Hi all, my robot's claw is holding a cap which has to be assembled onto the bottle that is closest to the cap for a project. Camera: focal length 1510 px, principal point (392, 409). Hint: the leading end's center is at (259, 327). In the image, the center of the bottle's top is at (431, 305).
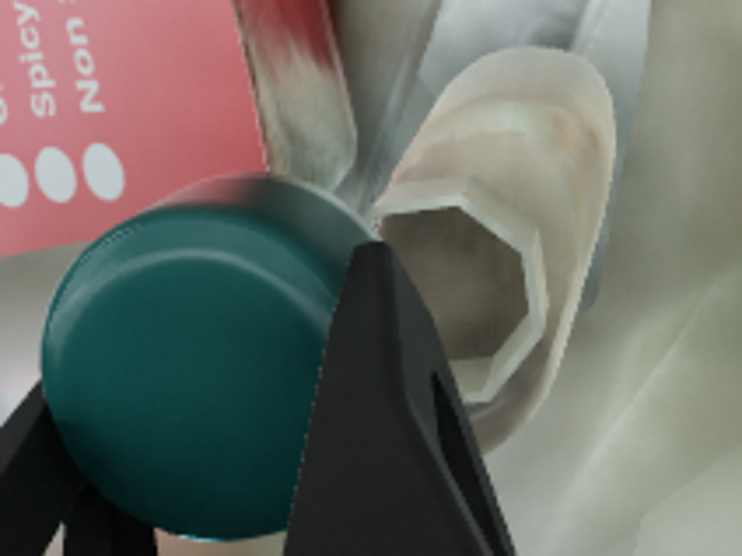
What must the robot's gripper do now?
Swing the cap's rear end 3° to the right, pivoting on its leading end. Move the cap 16 mm to the right and 4 mm toward the bottom of the picture. Then push it straight on.
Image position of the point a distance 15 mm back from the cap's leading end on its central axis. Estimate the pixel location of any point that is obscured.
(221, 364)
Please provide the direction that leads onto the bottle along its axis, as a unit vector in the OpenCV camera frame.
[0.14, -0.29, 0.95]
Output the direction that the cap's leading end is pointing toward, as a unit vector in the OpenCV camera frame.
[0.19, -0.31, 0.93]
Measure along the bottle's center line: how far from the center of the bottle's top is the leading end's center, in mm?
Hard to tell when looking along the axis: probably 23 to 44 mm. A side view would help.
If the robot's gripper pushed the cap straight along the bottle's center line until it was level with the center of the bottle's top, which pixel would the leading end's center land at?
(309, 274)
